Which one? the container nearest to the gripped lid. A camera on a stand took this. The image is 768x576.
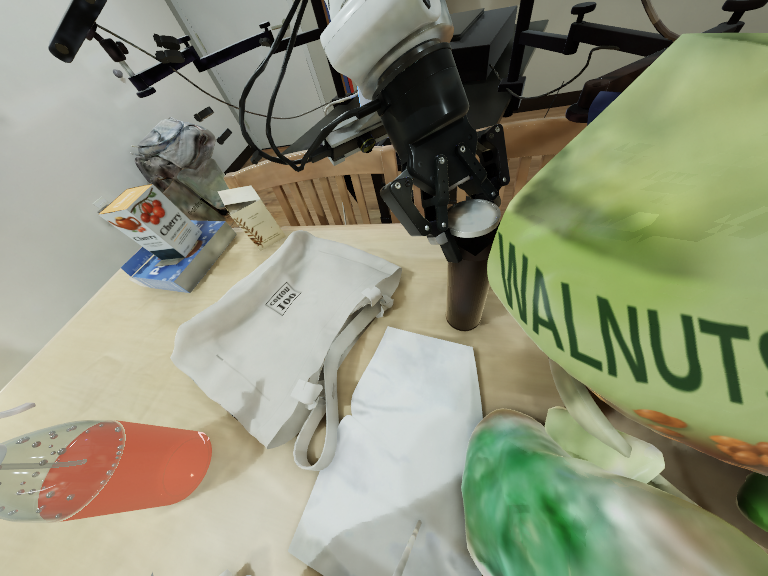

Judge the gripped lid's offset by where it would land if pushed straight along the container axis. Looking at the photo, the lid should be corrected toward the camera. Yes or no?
Yes
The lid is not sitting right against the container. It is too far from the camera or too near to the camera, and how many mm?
Too far from the camera, by 8.2 mm.
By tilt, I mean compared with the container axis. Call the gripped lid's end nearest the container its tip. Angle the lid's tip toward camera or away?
away
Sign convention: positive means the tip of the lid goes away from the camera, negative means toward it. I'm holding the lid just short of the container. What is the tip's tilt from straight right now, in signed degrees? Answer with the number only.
-4.0
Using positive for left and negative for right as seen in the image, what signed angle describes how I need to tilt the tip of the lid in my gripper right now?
5.5°
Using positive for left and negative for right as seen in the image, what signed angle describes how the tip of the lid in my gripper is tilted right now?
-5.5°
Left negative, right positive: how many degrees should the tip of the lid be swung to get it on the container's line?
-5.5°
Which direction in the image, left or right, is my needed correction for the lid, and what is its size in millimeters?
Right, 6.1 mm
